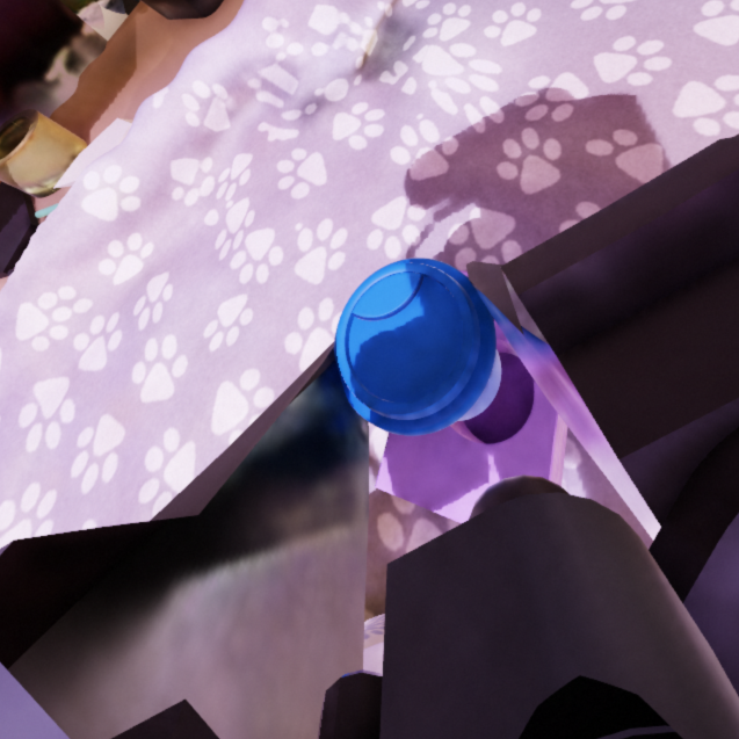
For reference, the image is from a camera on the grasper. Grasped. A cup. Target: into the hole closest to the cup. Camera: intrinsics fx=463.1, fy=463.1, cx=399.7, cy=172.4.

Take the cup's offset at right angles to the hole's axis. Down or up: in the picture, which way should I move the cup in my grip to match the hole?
down
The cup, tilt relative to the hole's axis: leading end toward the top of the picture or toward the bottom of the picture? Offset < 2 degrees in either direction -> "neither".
neither
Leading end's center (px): [456, 369]
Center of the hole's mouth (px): [483, 386]
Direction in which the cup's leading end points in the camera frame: [0.36, 0.51, 0.78]
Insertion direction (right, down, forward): [0.36, 0.51, 0.78]
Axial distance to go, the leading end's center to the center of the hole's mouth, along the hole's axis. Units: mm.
Can't tell exactly from nearly end-on: about 17 to 35 mm. A side view would help.
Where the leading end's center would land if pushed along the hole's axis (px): [475, 382]
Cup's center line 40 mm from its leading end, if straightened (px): [408, 338]
